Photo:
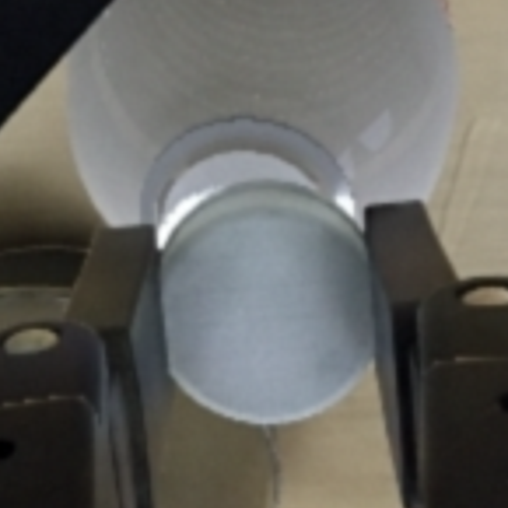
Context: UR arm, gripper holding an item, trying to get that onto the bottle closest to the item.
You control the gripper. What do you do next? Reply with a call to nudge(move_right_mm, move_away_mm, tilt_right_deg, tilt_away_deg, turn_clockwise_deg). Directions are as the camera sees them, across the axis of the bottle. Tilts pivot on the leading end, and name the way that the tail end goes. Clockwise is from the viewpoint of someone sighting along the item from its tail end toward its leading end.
nudge(-3.5, -0.4, -2, 15, 0)
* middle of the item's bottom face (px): (266, 289)
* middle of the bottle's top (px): (241, 261)
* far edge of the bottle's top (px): (234, 332)
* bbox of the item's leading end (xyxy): [153, 178, 379, 393]
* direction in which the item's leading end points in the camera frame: [-0.02, -0.34, 0.94]
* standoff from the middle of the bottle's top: 5.3 mm
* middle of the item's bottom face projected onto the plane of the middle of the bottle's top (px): (268, 266)
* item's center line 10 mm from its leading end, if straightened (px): (262, 336)
